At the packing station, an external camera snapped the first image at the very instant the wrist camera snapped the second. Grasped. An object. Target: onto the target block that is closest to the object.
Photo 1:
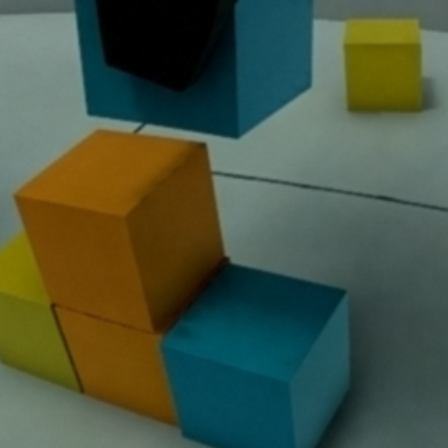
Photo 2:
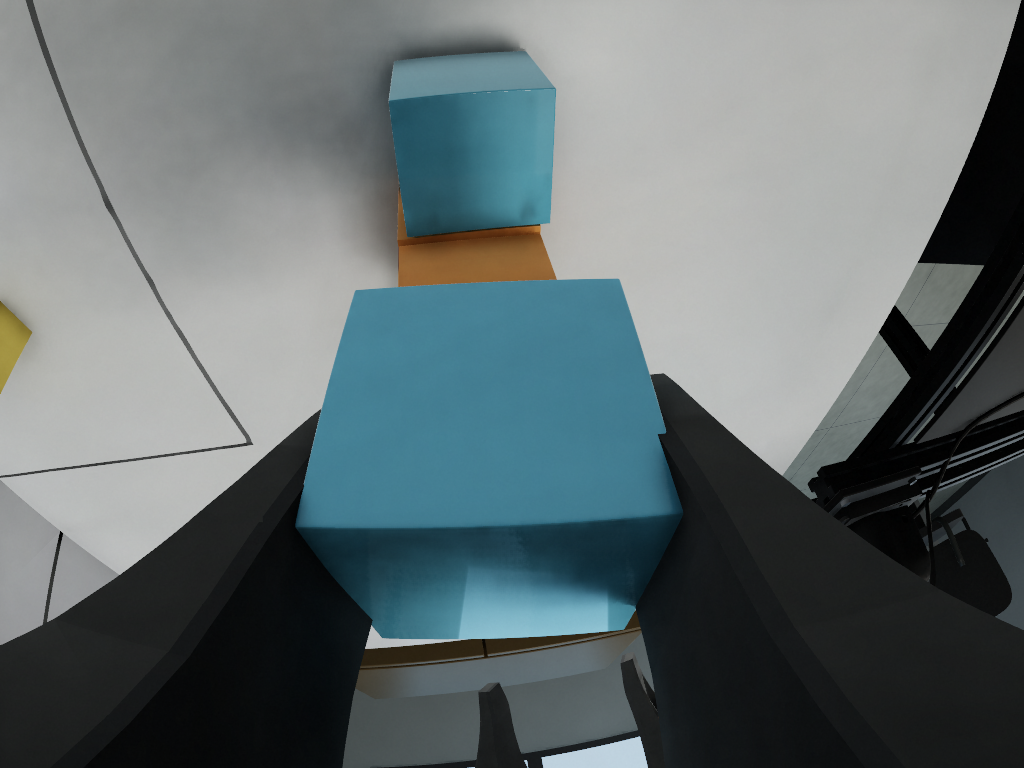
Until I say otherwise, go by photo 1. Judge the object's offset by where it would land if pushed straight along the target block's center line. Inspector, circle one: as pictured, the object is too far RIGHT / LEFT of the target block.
Left
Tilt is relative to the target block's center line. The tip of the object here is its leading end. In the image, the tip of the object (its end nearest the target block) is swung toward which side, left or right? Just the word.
left
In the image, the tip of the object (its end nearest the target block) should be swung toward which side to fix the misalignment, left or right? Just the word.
right
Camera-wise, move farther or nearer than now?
Nearer
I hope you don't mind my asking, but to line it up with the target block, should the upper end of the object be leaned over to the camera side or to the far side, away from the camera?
Camera side
